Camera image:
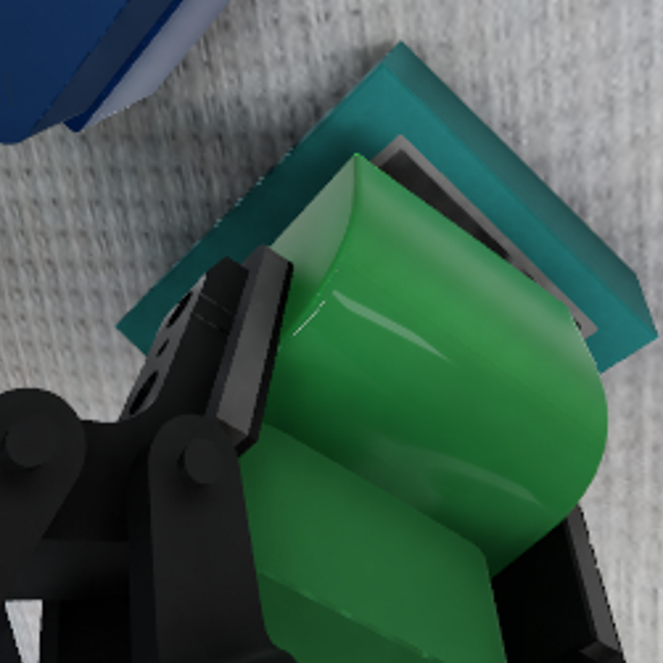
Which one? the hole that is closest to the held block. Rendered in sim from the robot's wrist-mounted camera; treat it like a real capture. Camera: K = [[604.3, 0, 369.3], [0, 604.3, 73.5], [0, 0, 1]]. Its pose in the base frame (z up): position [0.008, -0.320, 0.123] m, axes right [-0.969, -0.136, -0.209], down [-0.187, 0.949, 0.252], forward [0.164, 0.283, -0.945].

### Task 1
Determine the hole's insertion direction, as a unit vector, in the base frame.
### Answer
[0.00, 0.00, -1.00]
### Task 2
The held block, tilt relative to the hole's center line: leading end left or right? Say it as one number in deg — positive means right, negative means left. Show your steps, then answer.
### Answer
Leading end at (374, 328)
50 mm back along its center line: (390, 565)
If it were straight, that would be at (307, 545)
The difference has a component of 85.6 px right
At about 6.83 px/mm, that's 85.6 / 6.83 = 12.5 mm
Its rear end leans asin(12.5 / 50) = 14° that way, so its leading end points left
So: -14
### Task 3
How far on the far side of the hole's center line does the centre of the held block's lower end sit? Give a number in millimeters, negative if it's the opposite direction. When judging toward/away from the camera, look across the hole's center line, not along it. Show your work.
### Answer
Leading end at (374, 328), hole at (402, 307)
Gap along the axis ≈ 22.0 mm
Pushed straight in, it lands at (391, 274)
Its miss has a component of 28.4 px closer to the camera
Scale that way ≈ 3.24 px/mm
Offset = 28.4 / 3.24 = 8.8 mm
So: -8.8
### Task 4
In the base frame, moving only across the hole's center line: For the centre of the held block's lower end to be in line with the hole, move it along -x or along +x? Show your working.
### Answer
Move right ≈ 5.1 mm, along [-1.00, 0.09, 0.00]
Move farther from the camera ≈ 8.8 mm, along [0.09, 1.00, 0.00]
x: 5.1 × -1.0 + 8.8 × 0.09 = -4.3 mm
So: -x
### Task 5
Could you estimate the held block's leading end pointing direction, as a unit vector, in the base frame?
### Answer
[0.25, -0.02, -0.97]
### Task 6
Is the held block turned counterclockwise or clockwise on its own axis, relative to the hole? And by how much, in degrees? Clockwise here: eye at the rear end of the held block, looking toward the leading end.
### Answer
Counterclockwise, 4°
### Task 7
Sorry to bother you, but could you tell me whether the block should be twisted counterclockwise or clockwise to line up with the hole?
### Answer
Clockwise
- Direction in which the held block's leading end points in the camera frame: [-0.04, -0.31, 0.95]
